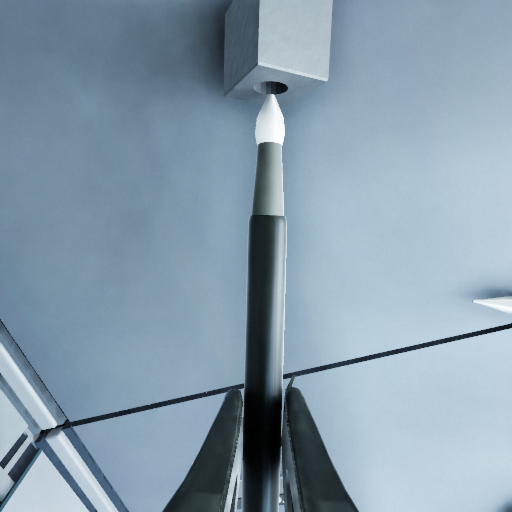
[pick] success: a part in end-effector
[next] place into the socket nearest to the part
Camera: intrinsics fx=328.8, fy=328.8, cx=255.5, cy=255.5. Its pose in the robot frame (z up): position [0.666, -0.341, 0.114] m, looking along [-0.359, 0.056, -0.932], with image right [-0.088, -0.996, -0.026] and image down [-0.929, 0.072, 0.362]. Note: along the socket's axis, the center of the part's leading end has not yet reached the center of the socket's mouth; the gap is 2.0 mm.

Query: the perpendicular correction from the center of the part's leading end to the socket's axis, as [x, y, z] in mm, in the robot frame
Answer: [-0.1, 0.1, -0.2]

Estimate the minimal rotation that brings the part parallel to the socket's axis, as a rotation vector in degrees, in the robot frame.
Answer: [-1, -4, -1]

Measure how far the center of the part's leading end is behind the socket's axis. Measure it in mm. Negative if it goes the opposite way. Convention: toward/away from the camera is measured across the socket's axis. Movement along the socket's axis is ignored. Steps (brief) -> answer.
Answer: Leading end at (270,95), socket at (270,88)
Gap along the axis ≈ 2.0 mm
Pushed straight in, it lands at (271,87)
Its miss has a component of 0.3 px toward the viewer
Scale that way ≈ 1.46 px/mm
Offset = 0.3 / 1.46 = 0.2 mm
Final answer: -0.2

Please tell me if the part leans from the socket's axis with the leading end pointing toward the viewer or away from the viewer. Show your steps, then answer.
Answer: Leading end at (270,95)
50 mm back along its center line: (266,282)
If it were straight, that would be at (264,280)
The difference has a component of 2.2 px toward the viewer
At about 0.69 px/mm, that's 2.2 / 0.69 = 3.2 mm
Its back end leans asin(3.2 / 50) = 4° that way, so its leading end points away from the viewer
Final answer: away

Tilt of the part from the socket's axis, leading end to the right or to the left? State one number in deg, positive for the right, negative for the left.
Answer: -1

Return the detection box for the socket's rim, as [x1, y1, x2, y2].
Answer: [253, 81, 288, 94]

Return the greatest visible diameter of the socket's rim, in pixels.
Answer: 34

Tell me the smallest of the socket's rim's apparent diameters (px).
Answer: 13

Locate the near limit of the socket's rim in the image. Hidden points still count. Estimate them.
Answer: (271,81)

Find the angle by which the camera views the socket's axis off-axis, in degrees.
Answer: 70

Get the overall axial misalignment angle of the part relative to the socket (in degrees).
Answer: 4
